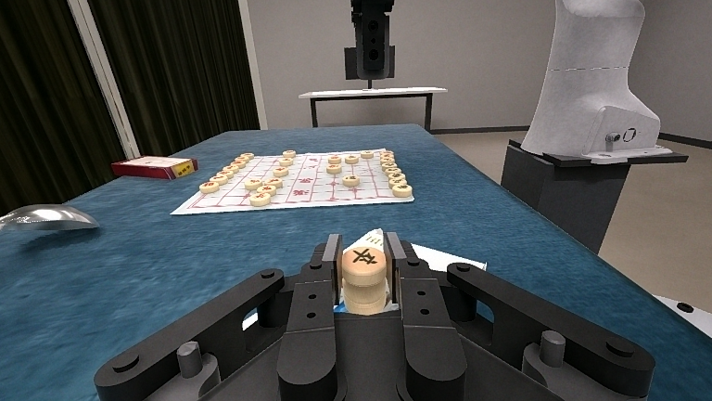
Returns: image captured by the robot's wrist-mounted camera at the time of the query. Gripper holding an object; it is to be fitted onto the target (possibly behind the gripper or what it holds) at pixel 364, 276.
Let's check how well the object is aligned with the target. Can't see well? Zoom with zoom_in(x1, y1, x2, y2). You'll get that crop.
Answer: zoom_in(330, 230, 430, 330)
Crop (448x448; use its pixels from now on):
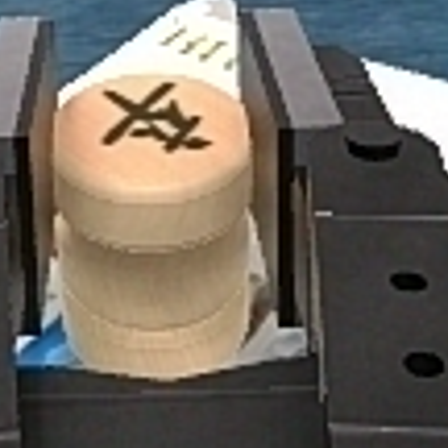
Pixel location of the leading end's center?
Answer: (152, 188)
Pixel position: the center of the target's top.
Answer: (152, 207)
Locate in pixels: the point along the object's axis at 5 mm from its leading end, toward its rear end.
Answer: (151, 155)
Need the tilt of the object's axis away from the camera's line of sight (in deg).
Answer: 52°
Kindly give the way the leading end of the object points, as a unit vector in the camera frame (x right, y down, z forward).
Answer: [0.04, 0.92, 0.40]
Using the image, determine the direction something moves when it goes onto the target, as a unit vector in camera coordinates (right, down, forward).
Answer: [0.04, 0.91, 0.40]
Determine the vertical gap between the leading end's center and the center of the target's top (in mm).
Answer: 7.7 mm
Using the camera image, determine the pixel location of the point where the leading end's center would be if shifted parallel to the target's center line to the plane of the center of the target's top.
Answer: (154, 238)
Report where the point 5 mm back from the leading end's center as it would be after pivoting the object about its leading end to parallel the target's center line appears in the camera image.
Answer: (151, 155)
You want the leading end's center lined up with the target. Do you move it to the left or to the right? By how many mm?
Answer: left, 0.1 mm
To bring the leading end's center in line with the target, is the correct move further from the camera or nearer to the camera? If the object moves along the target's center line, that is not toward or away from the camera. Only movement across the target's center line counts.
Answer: further
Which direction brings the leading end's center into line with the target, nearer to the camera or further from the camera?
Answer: further
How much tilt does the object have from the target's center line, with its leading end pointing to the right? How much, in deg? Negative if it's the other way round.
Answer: 0
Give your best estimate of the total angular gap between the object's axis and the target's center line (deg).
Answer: 0°
